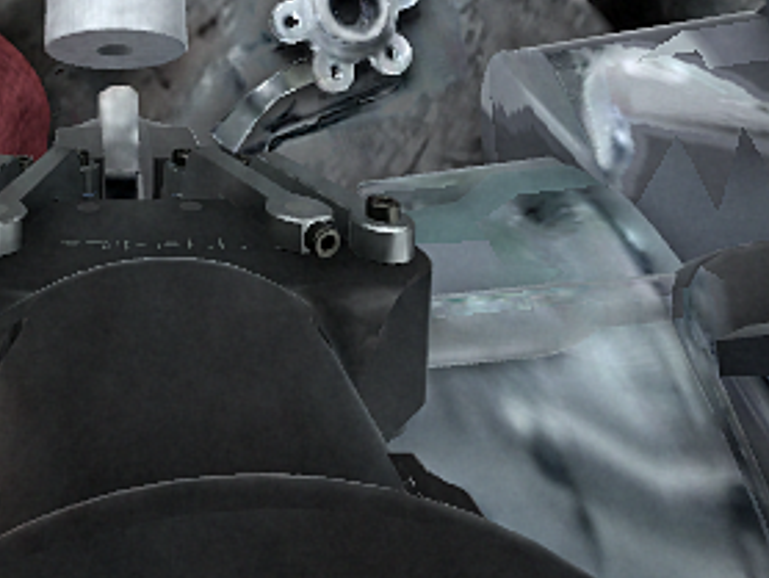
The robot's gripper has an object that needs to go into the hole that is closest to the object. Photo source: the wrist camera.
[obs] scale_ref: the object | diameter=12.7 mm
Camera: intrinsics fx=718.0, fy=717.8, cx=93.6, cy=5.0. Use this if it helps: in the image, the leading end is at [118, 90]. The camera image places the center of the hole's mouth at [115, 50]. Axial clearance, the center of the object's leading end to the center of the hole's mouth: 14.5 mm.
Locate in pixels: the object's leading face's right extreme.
[138, 89]
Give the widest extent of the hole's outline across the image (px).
40
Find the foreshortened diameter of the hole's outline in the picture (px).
11
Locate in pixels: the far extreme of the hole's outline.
[116, 56]
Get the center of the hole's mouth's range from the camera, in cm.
24.3 cm
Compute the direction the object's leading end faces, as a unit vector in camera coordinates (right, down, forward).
[-0.01, -0.91, 0.42]
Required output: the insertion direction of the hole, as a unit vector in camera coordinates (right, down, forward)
[0.00, -0.94, 0.35]
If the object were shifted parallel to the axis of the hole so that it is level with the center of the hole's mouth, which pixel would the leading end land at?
[117, 47]
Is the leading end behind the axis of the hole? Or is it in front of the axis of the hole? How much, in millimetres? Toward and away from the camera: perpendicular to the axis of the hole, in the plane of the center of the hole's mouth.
Unclear from this view: probably between 6 mm in front and 8 mm behind. I'd look again from closer, or from another side.
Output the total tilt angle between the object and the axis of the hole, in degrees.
5
